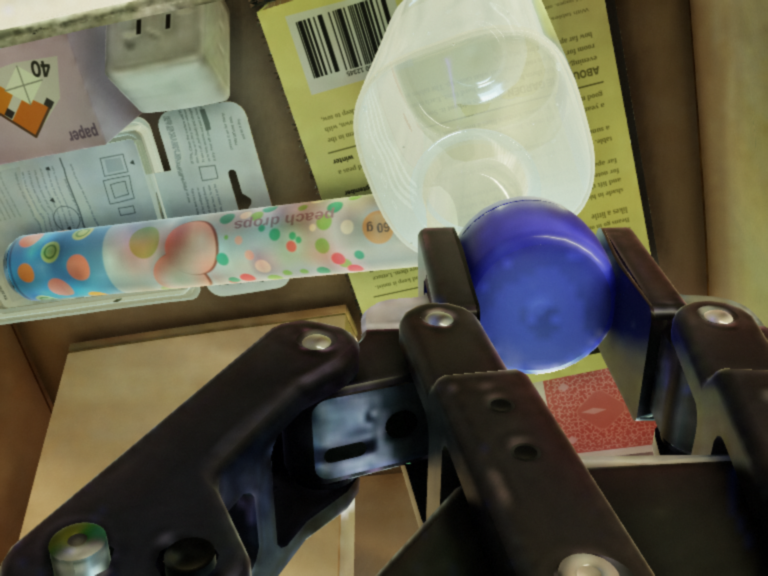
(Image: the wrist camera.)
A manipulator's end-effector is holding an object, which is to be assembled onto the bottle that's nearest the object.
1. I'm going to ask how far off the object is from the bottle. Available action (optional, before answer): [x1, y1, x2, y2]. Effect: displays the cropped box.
[400, 70, 670, 340]
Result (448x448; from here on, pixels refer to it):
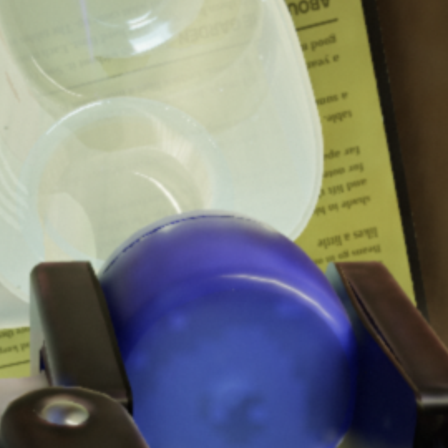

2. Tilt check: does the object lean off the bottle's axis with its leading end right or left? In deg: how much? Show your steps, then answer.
Leading end at [198, 316]
20 mm back along its center line: [230, 390]
If it were straight, that would be at [207, 397]
The difference has a component of 23.5 px right
At about 9.24 px/mm, that's 23.5 / 9.24 = 2.5 mm
Its rear end leans asin(2.5 / 20) = 7° that way, so its leading end points left
=> left, 7°

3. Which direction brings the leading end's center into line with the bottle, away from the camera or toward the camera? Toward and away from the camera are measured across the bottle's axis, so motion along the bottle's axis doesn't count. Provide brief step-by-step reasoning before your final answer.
Leading end at [198, 316], bottle at [124, 251]
Gap along the axis ≈ 28.1 mm
Pushed straight on, it lands at [189, 227]
Its miss has a component of 20.4 px toward the camera
Scale that way ≈ 6.55 px/mm
Offset = 20.4 / 6.55 = 3.1 mm
=> away

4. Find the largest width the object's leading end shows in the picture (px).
237 px

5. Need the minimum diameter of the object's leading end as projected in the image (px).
210 px

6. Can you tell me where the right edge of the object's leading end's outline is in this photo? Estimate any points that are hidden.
[315, 304]

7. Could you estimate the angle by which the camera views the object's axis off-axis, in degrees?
26°
